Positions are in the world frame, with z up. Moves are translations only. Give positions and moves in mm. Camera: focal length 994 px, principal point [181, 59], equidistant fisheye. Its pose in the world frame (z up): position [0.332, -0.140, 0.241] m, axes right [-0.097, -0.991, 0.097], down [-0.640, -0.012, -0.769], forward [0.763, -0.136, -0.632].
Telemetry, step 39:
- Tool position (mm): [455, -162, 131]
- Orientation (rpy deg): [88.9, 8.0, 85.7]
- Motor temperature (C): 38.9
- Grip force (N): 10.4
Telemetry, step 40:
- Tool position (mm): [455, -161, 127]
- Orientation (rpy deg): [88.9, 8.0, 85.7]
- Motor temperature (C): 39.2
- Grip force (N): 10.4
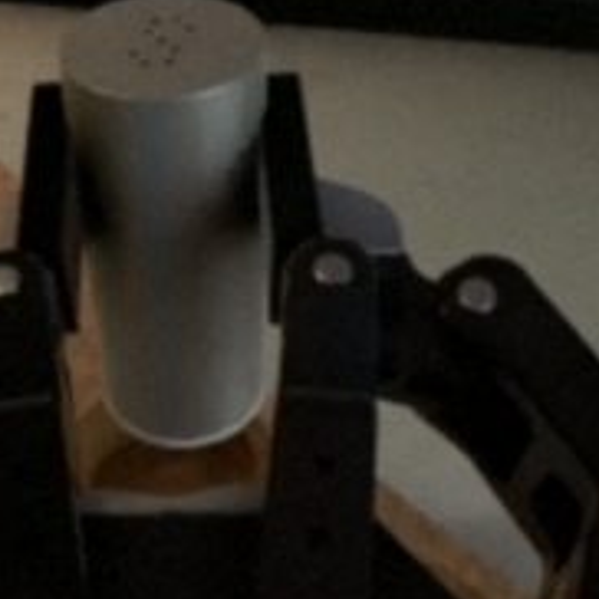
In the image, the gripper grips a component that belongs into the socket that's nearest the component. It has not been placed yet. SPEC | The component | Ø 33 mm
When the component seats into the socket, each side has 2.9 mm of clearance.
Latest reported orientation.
[88.9, 8.0, 85.7]
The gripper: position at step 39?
[455, -162, 131]
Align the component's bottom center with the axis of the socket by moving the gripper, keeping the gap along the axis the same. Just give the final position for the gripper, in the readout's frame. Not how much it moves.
[453, -161, 127]
